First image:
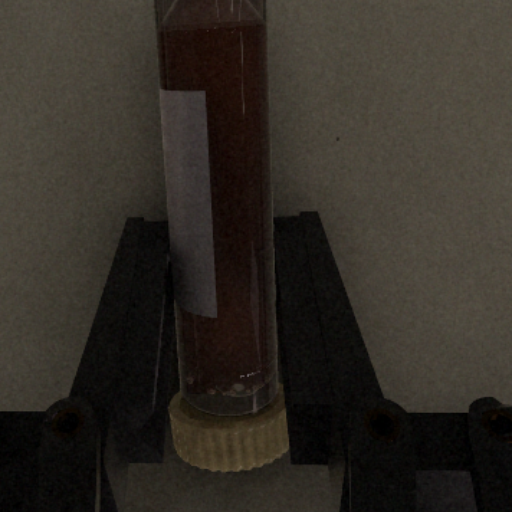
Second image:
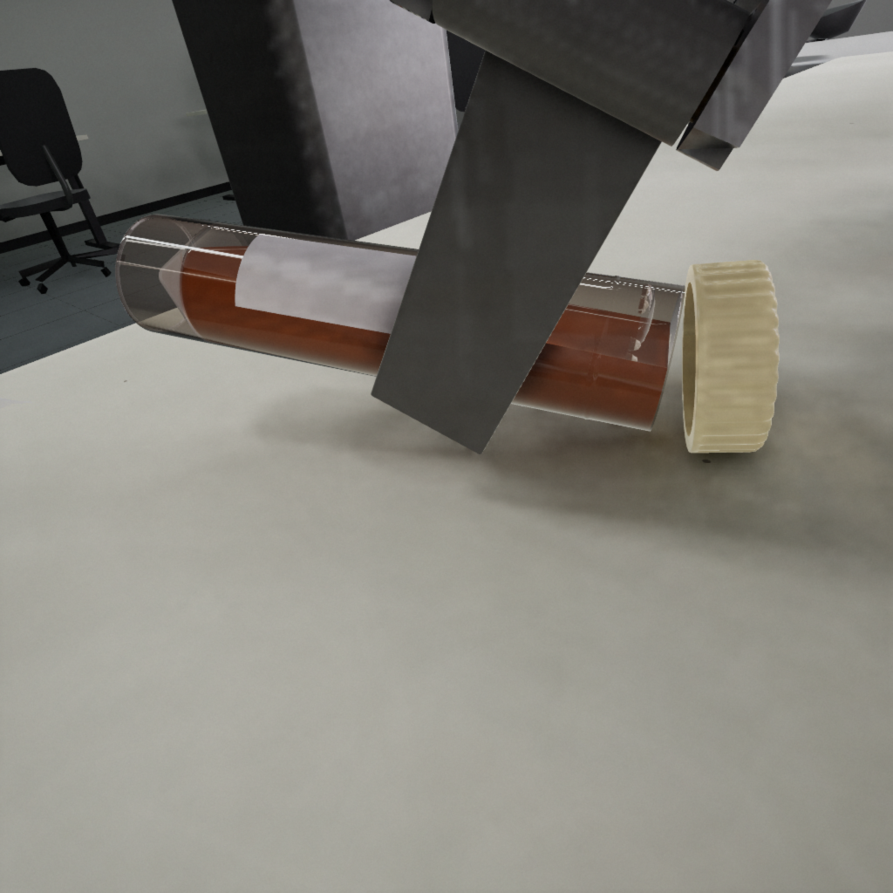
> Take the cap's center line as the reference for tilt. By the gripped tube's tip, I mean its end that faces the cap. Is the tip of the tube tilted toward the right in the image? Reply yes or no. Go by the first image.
no

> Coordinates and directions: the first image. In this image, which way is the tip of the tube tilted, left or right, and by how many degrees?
Left, 4.0 degrees

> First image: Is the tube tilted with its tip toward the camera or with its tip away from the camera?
It's tilted 12.0° with its tip away from the camera.

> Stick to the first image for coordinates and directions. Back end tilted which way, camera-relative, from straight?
Toward the camera.

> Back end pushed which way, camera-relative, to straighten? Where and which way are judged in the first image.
Away from the camera.
